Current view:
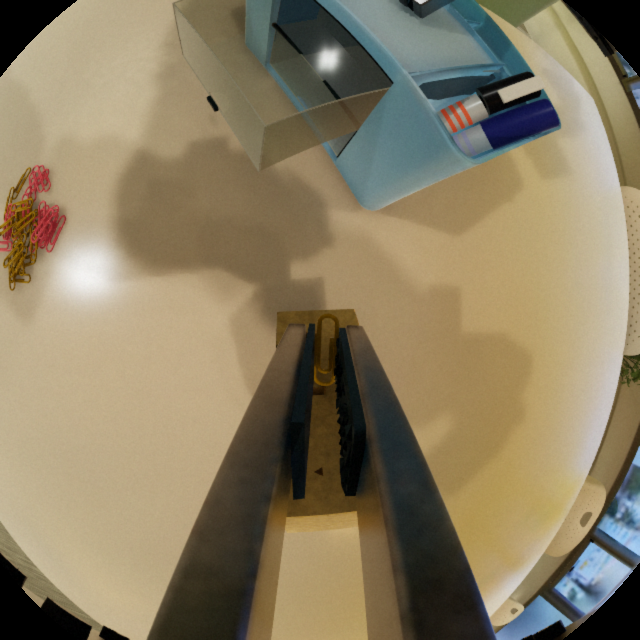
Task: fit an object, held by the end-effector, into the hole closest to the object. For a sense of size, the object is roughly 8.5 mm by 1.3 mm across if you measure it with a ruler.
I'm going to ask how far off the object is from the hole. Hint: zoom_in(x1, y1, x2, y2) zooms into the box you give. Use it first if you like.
zoom_in(250, 330, 370, 450)
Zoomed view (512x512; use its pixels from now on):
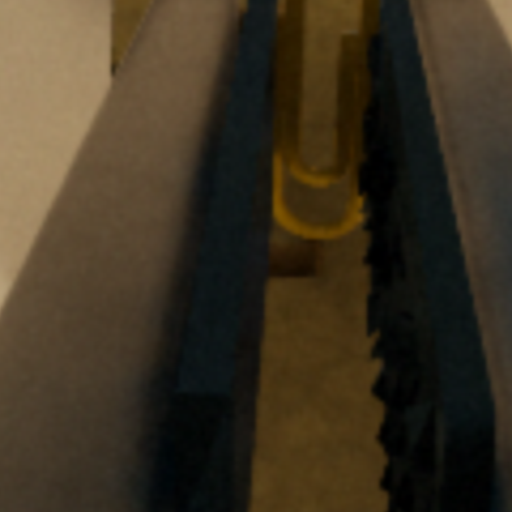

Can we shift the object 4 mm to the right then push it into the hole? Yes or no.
No. That move goes the wrong way. Tilt the object's tail end 11° nearer to the camera, pivoting on its leading end. Twist it 16° anticlockwise, as seen from its tail end. Move the object 4 mm to the left. Then slide it straight in.

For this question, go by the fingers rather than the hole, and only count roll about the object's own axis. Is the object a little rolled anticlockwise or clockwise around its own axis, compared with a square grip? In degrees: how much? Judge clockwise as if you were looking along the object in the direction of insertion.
Clockwise, 9°
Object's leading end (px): [313, 237]
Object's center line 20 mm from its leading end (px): [321, 40]
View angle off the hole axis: 36°
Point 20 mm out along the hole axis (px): [264, 105]
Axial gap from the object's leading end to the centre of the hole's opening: 3 mm
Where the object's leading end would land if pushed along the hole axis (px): [312, 256]
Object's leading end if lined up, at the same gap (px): [263, 243]
